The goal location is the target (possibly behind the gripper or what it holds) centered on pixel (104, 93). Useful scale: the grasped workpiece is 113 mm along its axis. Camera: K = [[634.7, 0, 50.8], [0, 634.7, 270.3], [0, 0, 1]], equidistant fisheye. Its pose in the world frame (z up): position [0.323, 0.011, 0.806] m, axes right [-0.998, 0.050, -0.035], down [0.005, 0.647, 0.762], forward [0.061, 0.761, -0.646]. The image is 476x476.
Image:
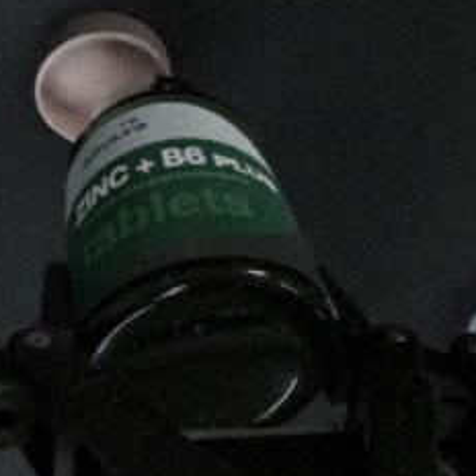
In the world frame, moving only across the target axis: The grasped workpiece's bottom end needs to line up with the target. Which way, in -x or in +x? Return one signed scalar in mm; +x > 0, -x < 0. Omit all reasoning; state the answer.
17.4
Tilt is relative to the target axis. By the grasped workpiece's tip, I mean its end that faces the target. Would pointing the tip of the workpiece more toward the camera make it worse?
No
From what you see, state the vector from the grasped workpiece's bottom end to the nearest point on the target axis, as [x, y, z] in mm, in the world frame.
[17.4, -3.9, 0.0]
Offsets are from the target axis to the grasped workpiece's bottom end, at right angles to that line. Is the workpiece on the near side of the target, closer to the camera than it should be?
No
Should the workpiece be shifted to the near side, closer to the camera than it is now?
Yes
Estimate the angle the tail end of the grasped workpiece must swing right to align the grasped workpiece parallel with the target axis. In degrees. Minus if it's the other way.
-2
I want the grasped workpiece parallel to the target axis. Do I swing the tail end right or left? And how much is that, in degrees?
left, 2 degrees
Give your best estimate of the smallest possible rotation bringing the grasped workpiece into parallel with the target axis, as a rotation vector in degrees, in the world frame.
[-9, 1, 0]
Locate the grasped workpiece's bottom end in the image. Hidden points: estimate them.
(154, 135)
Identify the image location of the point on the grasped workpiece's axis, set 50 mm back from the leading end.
(173, 216)
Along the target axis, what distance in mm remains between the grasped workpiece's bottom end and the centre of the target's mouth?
21.4 mm
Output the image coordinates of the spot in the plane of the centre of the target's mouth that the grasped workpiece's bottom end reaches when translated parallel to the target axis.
(149, 102)
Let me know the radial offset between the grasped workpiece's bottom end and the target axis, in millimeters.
17.8 mm
